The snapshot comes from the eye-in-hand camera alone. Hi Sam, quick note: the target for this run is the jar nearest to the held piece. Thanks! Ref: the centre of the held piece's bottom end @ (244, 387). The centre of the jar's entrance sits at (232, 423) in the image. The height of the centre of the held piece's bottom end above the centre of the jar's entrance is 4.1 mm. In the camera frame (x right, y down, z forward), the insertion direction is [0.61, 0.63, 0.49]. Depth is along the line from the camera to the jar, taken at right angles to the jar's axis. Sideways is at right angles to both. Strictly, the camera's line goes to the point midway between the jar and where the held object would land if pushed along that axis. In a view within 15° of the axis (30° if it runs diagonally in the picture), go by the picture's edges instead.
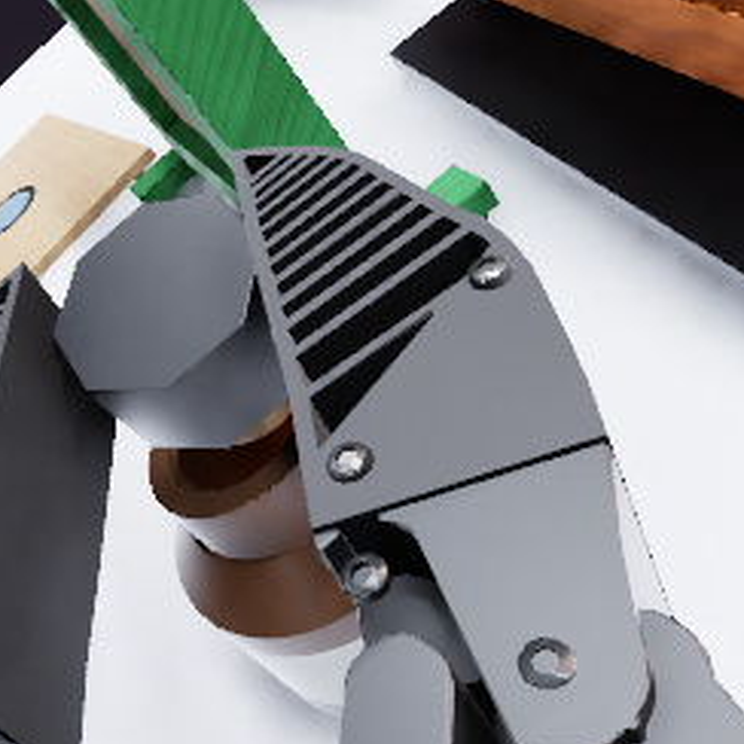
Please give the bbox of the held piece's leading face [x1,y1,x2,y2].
[187, 330, 306, 447]

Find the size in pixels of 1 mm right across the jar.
6.4

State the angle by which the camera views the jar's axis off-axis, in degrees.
52 degrees

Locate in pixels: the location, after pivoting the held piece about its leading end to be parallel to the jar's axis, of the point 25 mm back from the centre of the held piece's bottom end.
(146, 283)

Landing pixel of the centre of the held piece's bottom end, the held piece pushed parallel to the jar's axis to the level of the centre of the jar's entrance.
(259, 402)

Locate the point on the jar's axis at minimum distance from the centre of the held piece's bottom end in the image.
(217, 408)

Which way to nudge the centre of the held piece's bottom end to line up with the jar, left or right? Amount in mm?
left, 5.2 mm

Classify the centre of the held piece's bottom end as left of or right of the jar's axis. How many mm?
right, 5.2 mm

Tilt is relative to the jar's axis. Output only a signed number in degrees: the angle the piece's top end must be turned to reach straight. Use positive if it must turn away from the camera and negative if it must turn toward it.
16

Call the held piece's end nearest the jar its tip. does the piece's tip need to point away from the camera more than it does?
no
